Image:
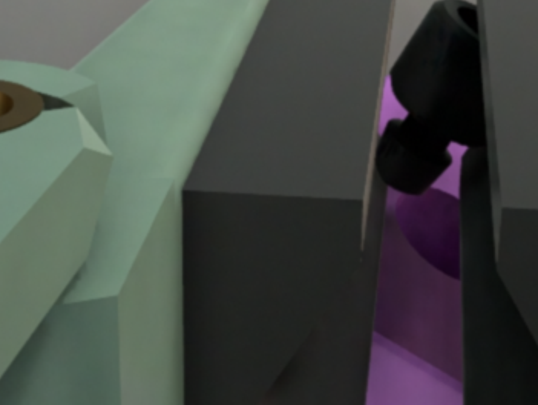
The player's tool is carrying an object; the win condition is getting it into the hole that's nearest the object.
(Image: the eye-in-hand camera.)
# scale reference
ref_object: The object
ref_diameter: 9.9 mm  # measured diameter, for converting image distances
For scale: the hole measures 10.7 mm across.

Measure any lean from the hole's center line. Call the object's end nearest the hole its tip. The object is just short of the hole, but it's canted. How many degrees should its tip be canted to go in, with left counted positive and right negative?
+4°
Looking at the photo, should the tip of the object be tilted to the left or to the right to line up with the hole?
To the left.
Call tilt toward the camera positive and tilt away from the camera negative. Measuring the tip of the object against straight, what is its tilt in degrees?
+9°
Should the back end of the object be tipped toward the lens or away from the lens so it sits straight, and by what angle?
Toward the lens, 9°
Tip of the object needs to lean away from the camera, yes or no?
Yes
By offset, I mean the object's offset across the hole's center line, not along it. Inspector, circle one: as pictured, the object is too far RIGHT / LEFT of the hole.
Left
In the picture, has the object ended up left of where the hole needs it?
Yes
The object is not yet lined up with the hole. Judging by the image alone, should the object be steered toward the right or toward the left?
Toward the right
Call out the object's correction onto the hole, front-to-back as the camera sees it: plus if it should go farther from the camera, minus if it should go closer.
+4 mm
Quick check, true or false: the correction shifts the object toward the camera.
False
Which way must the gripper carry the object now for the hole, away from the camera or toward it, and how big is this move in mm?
Away from the camera, 4 mm.
